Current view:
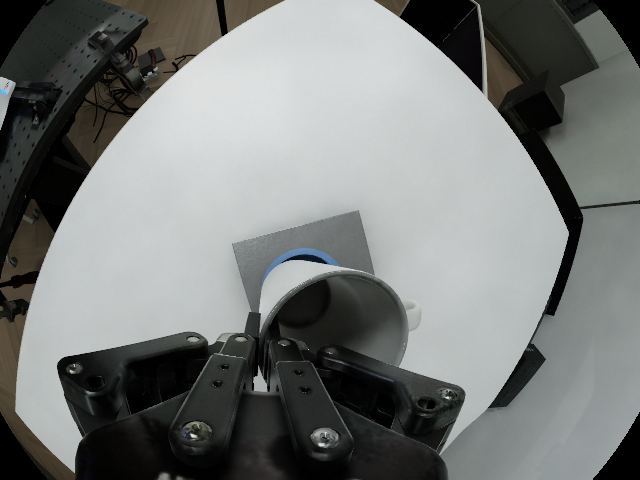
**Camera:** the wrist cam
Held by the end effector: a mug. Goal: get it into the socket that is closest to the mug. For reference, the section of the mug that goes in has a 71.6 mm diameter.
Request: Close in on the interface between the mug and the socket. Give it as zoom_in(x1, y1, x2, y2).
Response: zoom_in(200, 200, 380, 380)
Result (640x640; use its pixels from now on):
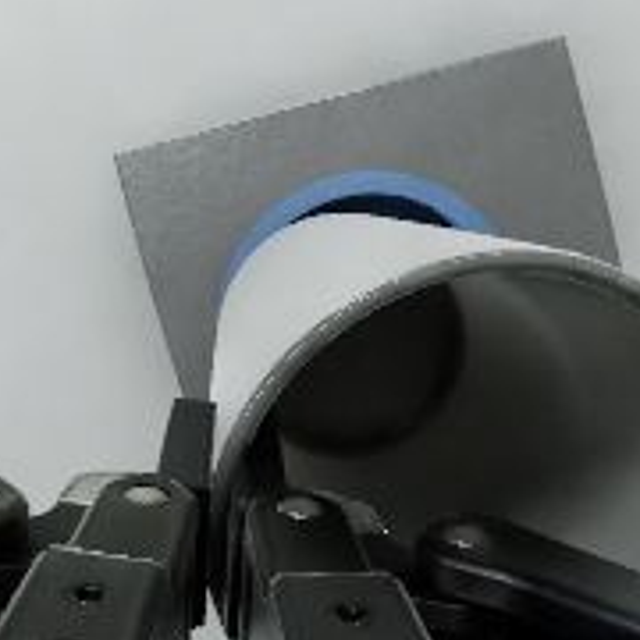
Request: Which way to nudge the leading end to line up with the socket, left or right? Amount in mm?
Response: Right, 9.2 mm
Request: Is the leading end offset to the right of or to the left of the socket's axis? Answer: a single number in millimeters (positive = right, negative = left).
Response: -9.2
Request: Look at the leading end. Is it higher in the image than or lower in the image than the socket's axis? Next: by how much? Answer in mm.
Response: Lower, 2.0 mm
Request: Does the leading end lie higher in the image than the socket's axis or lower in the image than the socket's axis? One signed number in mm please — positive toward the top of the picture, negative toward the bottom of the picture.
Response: -2.0
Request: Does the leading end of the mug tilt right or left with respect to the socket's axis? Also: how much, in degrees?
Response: Left, 4°
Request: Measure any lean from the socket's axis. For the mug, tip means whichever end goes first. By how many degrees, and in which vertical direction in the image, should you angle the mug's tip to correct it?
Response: 2° down
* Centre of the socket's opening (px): (373, 325)
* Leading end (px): (343, 336)
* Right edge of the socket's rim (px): (502, 321)
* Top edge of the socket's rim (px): (373, 193)
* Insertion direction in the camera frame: [-0.19, 0.02, 0.98]
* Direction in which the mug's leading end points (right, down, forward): [-0.26, -0.02, 0.96]
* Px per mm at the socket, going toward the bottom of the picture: 3.4
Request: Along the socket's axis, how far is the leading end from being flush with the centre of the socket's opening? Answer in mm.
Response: Can't tell exactly when looking along the axis: about 0 to 20 mm. A look from the side would settle it.
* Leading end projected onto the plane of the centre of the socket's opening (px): (341, 333)
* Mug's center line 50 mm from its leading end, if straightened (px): (365, 380)
